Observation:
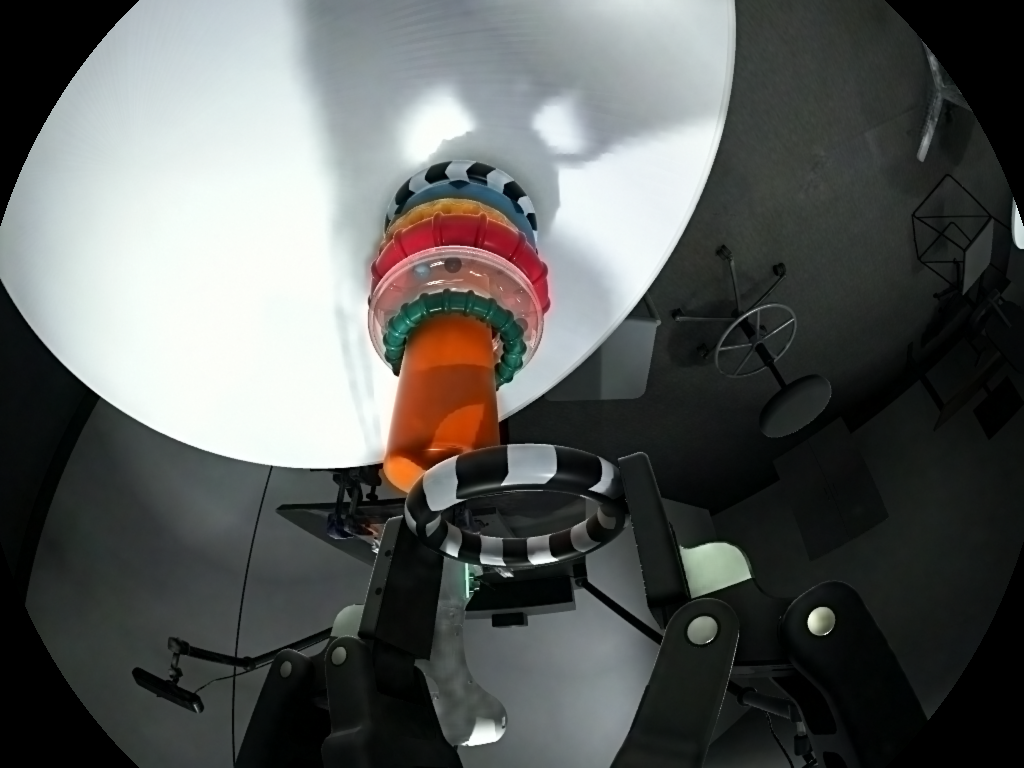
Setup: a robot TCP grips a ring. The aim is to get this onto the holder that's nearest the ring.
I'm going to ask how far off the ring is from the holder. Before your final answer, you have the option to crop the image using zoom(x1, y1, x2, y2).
zoom(190, 170, 670, 650)
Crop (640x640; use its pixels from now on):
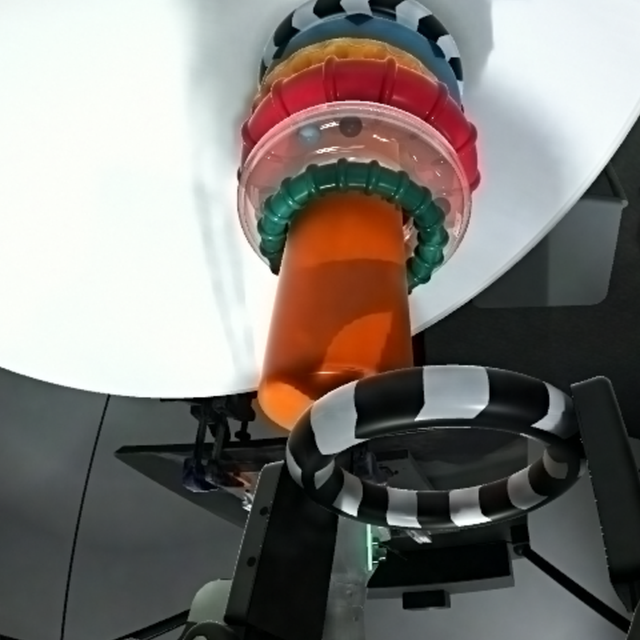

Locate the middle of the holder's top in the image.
(336, 413)

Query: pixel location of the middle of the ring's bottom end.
(437, 443)

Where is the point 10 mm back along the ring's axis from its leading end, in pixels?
(440, 488)

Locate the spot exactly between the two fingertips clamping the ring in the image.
(440, 438)

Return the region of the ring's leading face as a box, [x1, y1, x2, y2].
[296, 357, 576, 496]

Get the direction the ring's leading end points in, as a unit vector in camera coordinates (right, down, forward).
[-0.04, -0.69, 0.72]

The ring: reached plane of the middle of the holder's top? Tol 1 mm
no

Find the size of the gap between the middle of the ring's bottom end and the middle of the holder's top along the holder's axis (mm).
17 mm

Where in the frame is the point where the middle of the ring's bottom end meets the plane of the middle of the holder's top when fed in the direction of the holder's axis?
(431, 374)

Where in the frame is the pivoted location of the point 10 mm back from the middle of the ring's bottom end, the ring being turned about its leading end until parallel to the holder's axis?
(441, 489)

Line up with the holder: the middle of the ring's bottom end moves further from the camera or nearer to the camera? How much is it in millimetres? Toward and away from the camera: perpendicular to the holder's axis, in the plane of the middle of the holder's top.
further, 19 mm

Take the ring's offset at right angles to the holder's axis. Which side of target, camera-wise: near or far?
Near.

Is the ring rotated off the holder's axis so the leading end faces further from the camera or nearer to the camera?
further

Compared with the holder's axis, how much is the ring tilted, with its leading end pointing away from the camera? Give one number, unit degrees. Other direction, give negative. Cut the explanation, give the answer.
5.1
